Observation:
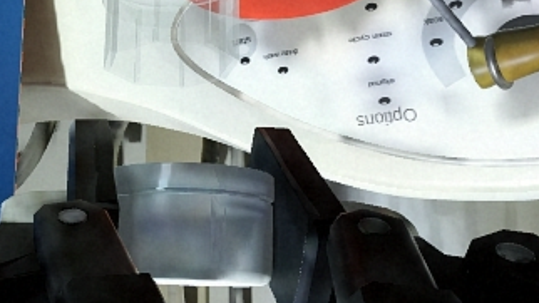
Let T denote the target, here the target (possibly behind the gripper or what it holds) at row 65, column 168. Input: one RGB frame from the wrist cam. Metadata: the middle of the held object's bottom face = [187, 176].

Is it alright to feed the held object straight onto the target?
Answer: No. Swing the held object's tail end 4.5° towards the camera, pivoting on its leading end. Shift the held object 4 mm left and 3 mm away from the camera. Then slide it straight on.
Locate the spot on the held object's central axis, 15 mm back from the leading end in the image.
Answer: [185, 258]
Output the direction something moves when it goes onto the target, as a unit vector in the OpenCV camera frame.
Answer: [0.06, -0.97, 0.26]
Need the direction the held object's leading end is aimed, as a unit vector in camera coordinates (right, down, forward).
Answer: [0.05, -0.98, 0.18]
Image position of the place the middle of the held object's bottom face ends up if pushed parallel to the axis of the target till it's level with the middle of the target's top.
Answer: [189, 60]
